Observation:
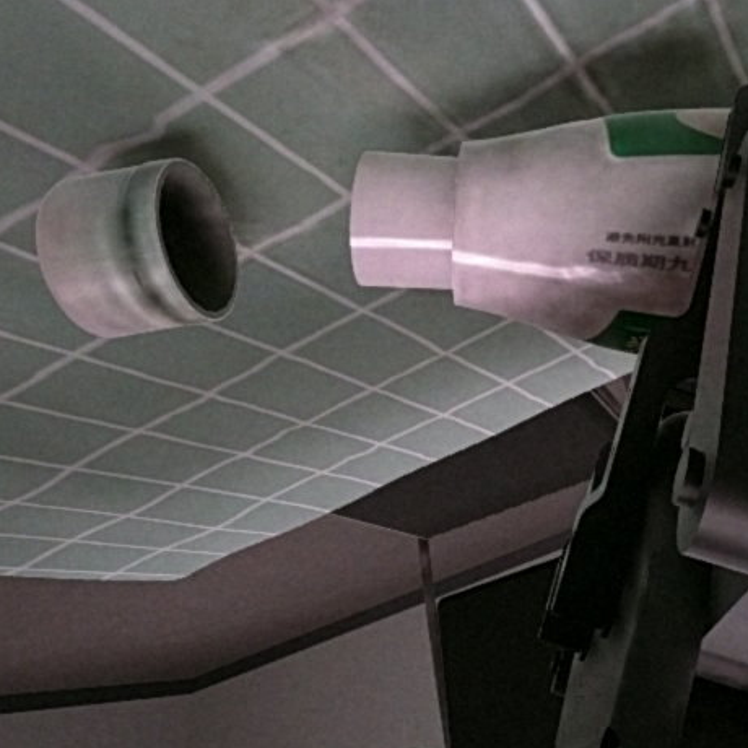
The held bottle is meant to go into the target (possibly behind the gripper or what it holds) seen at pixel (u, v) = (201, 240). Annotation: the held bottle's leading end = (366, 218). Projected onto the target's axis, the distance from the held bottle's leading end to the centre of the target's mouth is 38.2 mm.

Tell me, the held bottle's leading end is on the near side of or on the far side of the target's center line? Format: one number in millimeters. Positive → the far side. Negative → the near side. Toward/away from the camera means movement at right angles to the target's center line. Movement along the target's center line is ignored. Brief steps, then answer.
Leading end at (366, 218), target at (201, 240)
Gap along the axis ≈ 38.2 mm
Pushed straight in, it lands at (183, 251)
Its miss has a component of 20.3 px to the near side
Scale that way ≈ 2.1 px/mm
Offset = 20.3 / 2.1 = 9.7 mm
Answer: -9.7
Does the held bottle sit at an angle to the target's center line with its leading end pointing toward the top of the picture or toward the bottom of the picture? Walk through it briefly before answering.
Leading end at (366, 218)
50 mm back along its center line: (587, 230)
If it were straight, that would be at (584, 179)
The difference has a component of 50.5 px toward the bottom of the picture
At about 4.25 px/mm, that's 50.5 / 4.25 = 11.9 mm
Its back end leans asin(11.9 / 50) = 14° that way, so its leading end points toward the top of the picture
Answer: up
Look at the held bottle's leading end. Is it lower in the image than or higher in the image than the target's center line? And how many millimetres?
1.7 mm lower
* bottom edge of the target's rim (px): (220, 311)
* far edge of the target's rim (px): (231, 235)
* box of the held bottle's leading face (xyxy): [350, 151, 379, 285]
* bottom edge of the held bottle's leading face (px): (364, 285)
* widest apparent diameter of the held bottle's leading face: 135 px
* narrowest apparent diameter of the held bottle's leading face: 28 px
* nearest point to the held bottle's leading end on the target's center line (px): (372, 209)
